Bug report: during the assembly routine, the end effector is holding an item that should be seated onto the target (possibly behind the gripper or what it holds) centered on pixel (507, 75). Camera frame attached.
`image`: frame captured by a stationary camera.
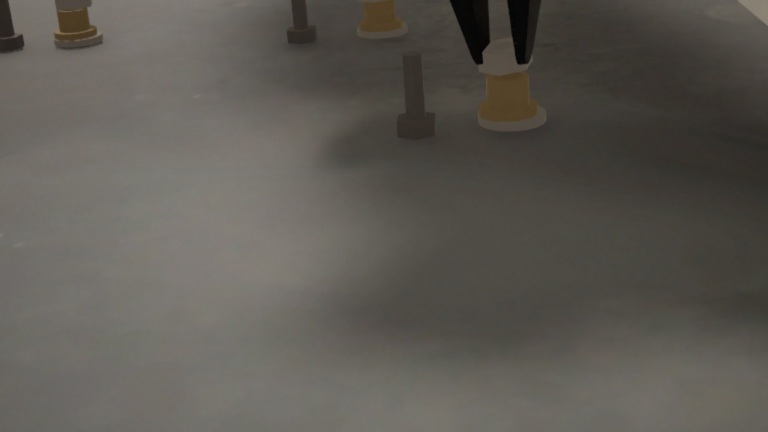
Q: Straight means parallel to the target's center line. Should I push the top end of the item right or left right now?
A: Right

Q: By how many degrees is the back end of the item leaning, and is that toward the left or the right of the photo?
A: 5°, toward the left.

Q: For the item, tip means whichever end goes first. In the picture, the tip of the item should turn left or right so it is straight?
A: left

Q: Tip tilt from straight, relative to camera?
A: 3° away from the camera.

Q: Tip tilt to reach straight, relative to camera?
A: 3° toward the camera.
